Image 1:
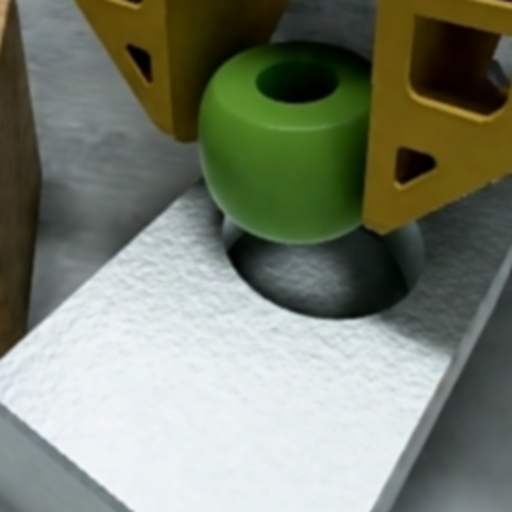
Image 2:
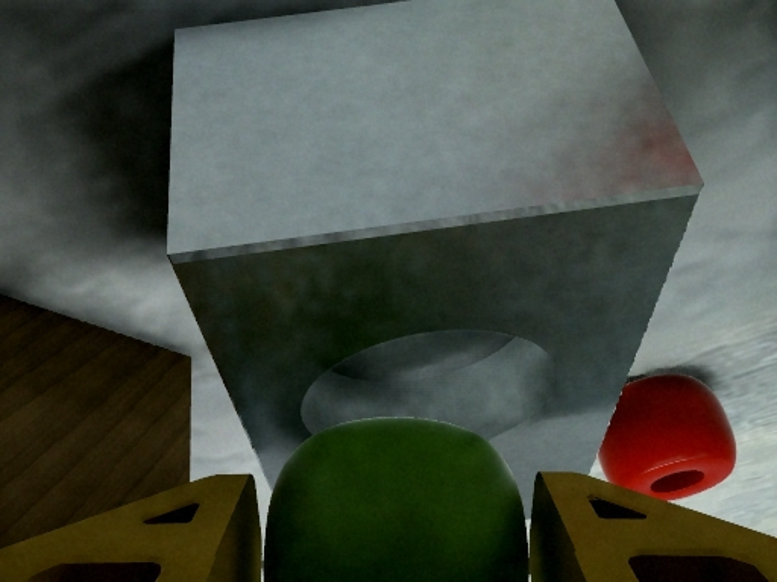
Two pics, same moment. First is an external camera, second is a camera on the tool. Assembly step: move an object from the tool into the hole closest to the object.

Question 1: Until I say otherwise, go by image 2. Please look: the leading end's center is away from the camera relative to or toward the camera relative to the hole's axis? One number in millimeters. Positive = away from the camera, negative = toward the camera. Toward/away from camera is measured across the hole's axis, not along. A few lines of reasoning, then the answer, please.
Image 2: leading end at (395, 461), hole at (430, 400)
Image 1: leading end at (297, 190), hole at (323, 235)
Let g be the gap along the axis, d the offset away from image 2's camera, and s the offset to the right in image 2
s ≈ -5.2 mm
In image 2 it looks 6.1 mm out along the axis: 0.89 g + 0.46 d + 0.01 s = 6.1
In image 1 it looks 5.9 mm out along the axis: 0.68 g - 0.69 d - 0.24 s = 5.9
Solving: g = 6.9 mm, d = 0.0 mm
Answer: 0.0
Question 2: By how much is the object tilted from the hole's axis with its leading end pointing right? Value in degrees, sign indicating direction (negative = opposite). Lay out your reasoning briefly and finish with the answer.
Leading end at (395, 461)
10 mm back along its center line: (395, 546)
If it were straight, that would be at (407, 545)
The difference has a component of 12.0 px left
At about 9.1 px/mm, that's 12.0 / 9.1 = 1.3 mm
Its tail end leans asin(1.3 / 10) = 7° that way, so its leading end points right
Answer: 7
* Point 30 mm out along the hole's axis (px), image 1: (352, 79)
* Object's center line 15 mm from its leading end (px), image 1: (297, 108)
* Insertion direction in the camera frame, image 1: [-0.05, 0.78, 0.62]
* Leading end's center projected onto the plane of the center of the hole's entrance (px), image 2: (387, 408)
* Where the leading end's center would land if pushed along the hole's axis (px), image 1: (293, 221)
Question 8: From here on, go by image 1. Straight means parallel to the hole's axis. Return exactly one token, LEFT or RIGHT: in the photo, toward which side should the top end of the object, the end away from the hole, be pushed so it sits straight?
RIGHT
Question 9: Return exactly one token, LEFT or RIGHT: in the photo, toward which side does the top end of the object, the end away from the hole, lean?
LEFT
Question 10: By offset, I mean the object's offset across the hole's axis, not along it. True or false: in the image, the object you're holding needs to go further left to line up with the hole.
False
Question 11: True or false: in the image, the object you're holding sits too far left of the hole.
True
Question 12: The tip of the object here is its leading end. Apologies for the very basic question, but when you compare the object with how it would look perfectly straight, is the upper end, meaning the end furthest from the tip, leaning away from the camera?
Yes
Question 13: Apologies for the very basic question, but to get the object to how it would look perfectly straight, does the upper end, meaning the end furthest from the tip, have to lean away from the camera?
No
